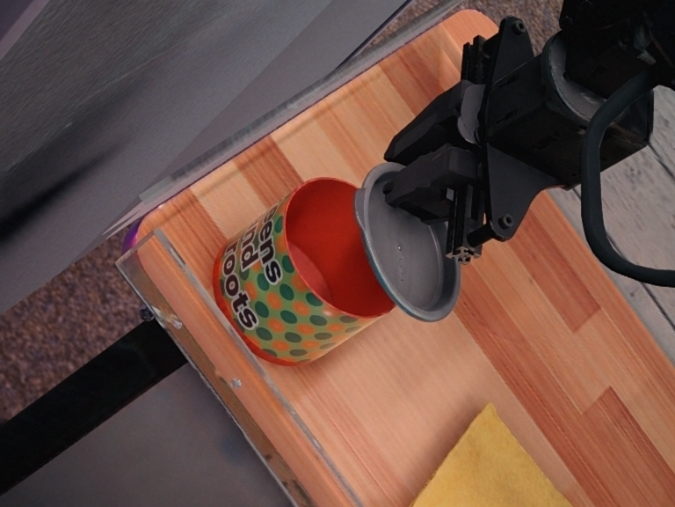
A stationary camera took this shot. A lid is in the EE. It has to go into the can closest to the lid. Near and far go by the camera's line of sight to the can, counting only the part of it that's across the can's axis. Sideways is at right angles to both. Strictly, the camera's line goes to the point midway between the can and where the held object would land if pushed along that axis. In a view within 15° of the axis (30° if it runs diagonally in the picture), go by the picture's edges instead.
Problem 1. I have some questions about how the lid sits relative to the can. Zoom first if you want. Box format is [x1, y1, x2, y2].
[220, 120, 520, 420]
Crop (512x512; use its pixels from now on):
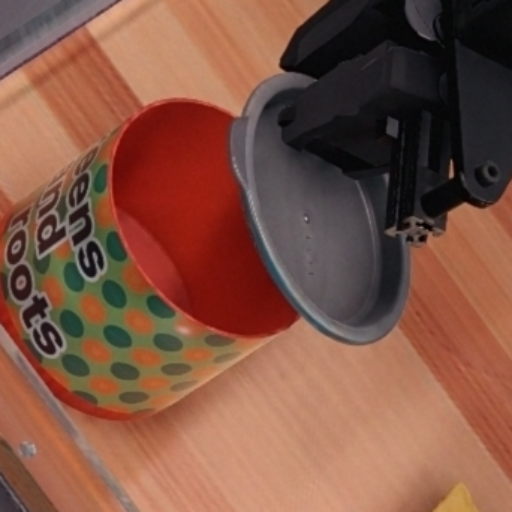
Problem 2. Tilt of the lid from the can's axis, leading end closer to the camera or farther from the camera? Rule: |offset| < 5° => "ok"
closer
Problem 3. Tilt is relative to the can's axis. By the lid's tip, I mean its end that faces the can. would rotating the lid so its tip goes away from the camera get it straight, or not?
yes
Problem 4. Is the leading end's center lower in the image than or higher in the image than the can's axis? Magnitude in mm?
12 mm lower
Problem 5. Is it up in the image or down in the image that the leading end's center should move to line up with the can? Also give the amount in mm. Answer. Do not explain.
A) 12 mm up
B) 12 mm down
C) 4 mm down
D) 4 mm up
A
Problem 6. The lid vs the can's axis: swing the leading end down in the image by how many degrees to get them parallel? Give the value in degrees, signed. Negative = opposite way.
12
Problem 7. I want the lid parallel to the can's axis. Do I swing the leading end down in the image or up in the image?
down
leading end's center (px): (306, 215)
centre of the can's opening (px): (216, 216)
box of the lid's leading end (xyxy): [233, 102, 376, 330]
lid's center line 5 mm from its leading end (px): (323, 209)
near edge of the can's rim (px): (141, 268)
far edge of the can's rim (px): (288, 168)
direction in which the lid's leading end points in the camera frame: [-0.78, 0.30, 0.54]
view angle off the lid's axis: 59°
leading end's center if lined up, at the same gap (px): (289, 166)
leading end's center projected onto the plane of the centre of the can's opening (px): (233, 265)
